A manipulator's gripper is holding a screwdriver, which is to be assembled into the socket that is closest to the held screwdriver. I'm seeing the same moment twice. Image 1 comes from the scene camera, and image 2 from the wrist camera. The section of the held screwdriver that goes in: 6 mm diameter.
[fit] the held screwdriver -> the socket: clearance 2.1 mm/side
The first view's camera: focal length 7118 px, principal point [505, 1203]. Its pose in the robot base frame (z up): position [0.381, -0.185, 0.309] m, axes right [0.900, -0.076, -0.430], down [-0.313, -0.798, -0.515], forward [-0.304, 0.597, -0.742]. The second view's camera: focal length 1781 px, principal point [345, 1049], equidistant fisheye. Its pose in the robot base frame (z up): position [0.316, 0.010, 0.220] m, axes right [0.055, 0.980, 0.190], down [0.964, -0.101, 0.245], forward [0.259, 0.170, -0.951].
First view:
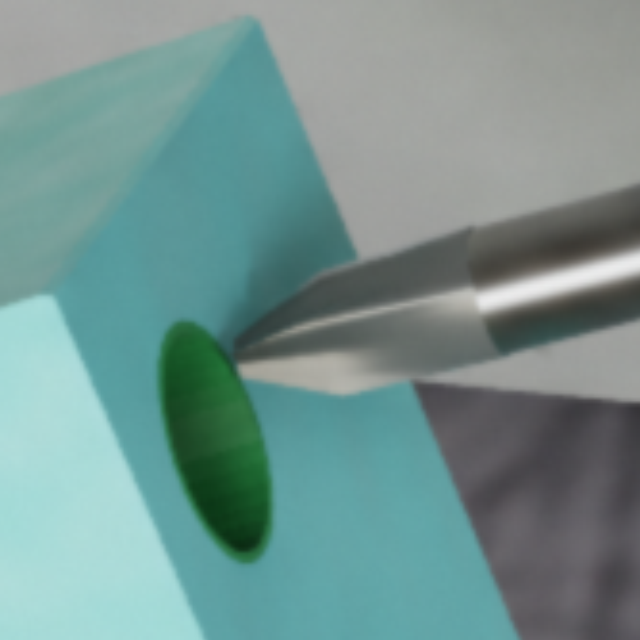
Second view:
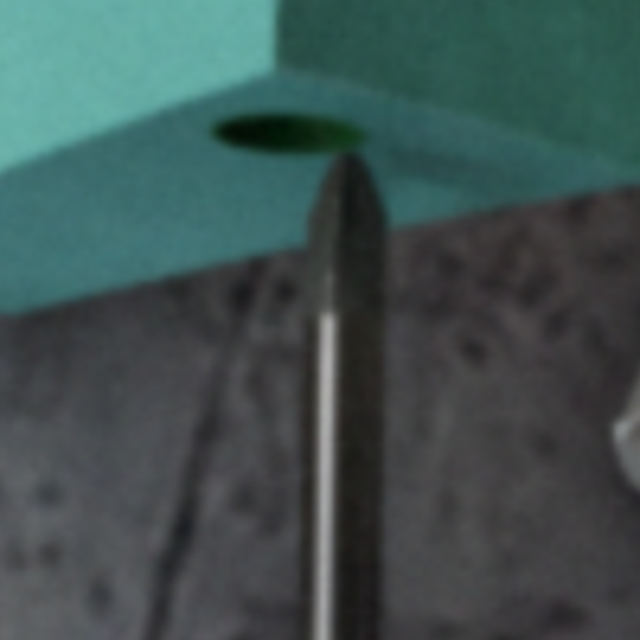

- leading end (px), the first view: [237, 358]
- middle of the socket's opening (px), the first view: [216, 441]
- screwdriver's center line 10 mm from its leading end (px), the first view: [447, 302]
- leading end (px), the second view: [348, 153]
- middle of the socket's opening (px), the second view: [288, 134]
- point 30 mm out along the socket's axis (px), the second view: [269, 552]
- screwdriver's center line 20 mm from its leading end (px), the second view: [343, 430]
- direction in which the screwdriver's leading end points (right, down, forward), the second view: [0.02, -0.94, -0.35]
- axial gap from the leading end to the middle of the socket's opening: 1.1 mm
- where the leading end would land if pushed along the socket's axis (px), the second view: [349, 138]
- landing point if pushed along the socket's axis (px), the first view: [215, 364]
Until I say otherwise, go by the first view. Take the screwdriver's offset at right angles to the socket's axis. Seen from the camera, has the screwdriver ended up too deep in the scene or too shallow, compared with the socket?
Too deep
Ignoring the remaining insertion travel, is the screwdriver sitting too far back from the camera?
Yes.
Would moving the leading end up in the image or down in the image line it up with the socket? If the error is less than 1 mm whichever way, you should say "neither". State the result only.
down
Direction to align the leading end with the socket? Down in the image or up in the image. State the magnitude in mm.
3.3 mm down
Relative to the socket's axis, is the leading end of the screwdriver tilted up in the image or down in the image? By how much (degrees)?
2° up
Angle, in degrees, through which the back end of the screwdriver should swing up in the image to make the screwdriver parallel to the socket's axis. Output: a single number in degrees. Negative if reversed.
2
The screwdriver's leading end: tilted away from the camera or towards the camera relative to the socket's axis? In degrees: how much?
6° towards
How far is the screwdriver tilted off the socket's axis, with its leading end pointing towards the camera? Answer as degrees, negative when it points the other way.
6
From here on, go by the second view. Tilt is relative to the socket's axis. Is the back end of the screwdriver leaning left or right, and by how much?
Right, 2°
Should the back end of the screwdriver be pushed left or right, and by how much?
Left, 2°
